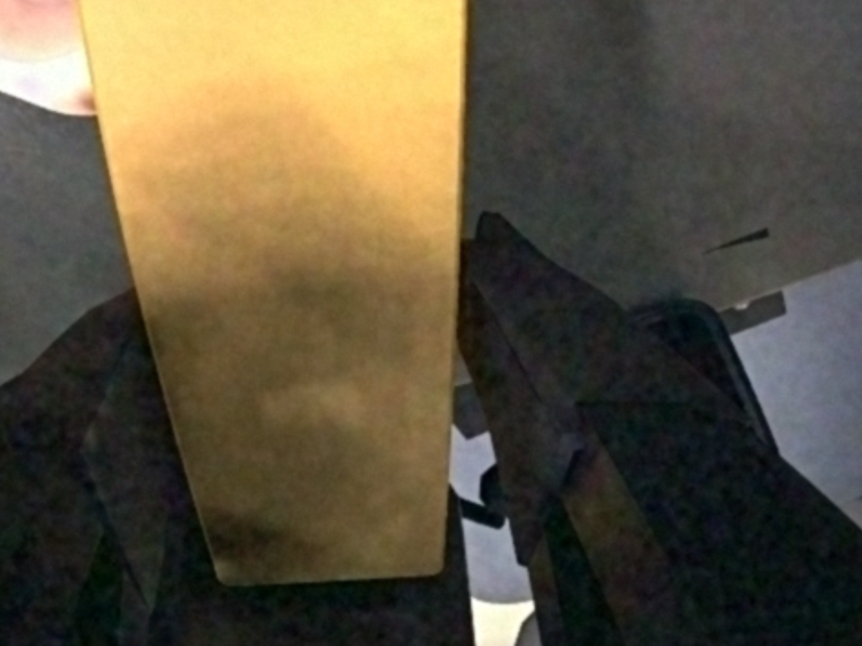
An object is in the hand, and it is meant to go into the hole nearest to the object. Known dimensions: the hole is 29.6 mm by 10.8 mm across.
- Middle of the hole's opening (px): x=290, y=566
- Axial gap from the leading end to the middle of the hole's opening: 0.005 m

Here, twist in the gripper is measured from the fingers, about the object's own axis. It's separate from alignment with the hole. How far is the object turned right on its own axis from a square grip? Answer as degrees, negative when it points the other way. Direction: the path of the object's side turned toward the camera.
-1

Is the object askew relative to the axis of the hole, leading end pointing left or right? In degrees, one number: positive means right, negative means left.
15

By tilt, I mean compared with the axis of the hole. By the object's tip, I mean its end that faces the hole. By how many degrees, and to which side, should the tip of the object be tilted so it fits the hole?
15° to the left

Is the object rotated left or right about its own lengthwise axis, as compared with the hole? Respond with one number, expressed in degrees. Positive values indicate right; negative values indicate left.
0

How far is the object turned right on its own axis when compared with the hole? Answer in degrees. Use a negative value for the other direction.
0

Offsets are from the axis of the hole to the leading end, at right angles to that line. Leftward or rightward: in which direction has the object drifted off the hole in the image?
Rightward

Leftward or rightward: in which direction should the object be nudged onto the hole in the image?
Leftward

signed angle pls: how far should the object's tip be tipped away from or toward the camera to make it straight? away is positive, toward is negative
+6°
